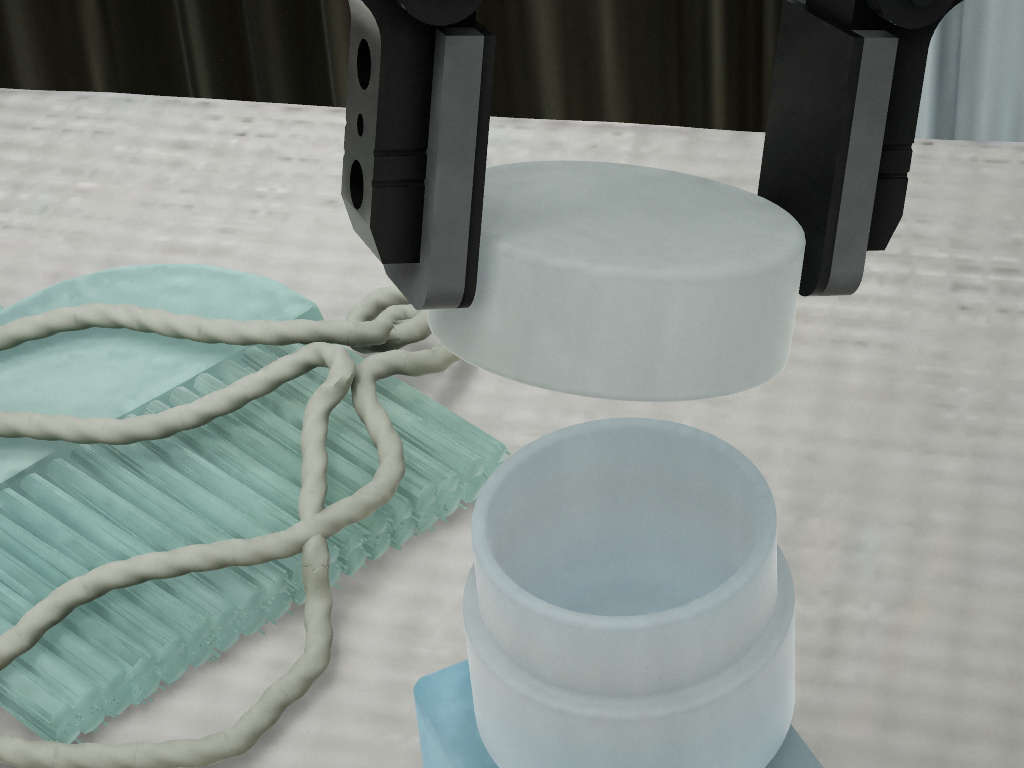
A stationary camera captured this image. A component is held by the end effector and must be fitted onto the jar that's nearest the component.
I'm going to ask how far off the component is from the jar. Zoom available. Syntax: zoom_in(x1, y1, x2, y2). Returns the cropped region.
zoom_in(270, 100, 900, 730)
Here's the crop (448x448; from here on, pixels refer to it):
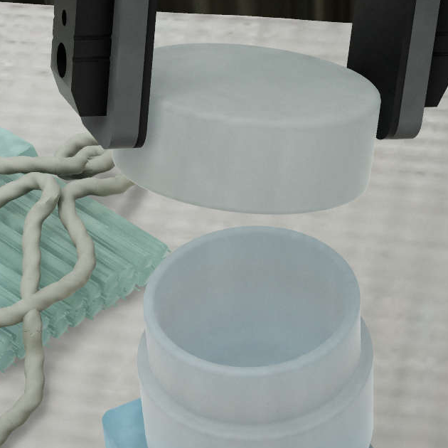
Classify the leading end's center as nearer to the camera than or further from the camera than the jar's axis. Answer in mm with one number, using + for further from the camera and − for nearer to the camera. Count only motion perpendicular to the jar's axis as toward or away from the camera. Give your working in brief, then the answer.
Leading end at (240, 168), jar at (251, 295)
Gap along the axis ≈ 34.1 mm
Pushed straight on, it lands at (247, 295)
Its miss has a component of 0.1 px nearer to the camera
Scale that way ≈ 3.31 px/mm
Offset = 0.1 / 3.31 = 0.0 mm
Answer: 0.0
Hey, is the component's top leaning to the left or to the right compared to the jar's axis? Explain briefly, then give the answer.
Leading end at (240, 168)
10 mm back along its center line: (245, 119)
If it were straight, that would be at (237, 127)
The difference has a component of 8.5 px to the right
At about 5.21 px/mm, that's 8.5 / 5.21 = 1.6 mm
Its top leans asin(1.6 / 10) = 9° that way, so its leading end points to the left
Answer: Right
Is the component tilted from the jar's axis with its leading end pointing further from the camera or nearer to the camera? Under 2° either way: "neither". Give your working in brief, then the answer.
If it were straight, the component would be seen about 51° from end-on
It's seen about 71° from end-on
Its top leans 71 - 51 = 20° further from the camera, so its leading end points nearer to the camera
Answer: Nearer
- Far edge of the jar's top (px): (246, 223)
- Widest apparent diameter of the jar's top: 220 px
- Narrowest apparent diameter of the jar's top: 149 px
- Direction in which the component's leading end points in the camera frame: [-0.09, 0.93, 0.36]
